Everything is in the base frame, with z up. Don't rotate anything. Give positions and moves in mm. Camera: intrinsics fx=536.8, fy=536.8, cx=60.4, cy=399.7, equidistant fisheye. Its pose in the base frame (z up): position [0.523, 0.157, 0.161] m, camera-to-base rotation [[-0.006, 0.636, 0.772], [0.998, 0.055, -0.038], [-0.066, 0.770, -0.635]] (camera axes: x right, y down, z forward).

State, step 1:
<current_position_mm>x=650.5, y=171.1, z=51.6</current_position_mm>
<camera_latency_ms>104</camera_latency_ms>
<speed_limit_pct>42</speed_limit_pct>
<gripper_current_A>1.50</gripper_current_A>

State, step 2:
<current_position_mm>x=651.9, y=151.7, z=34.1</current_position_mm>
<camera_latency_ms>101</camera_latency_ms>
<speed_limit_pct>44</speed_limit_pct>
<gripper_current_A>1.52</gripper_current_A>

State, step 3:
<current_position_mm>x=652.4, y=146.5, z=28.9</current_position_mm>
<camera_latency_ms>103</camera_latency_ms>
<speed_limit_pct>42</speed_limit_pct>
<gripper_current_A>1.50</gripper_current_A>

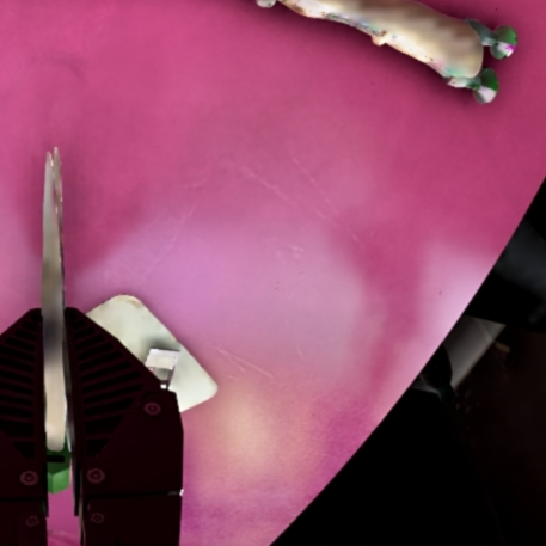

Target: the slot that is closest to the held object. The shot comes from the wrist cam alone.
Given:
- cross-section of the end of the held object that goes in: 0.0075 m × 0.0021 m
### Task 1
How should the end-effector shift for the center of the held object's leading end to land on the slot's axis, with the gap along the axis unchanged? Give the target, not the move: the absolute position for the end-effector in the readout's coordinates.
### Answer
x=652.4, y=146.2, z=33.0
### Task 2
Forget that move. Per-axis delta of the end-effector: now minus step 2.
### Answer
x=0.5, y=-5.2, z=-5.2
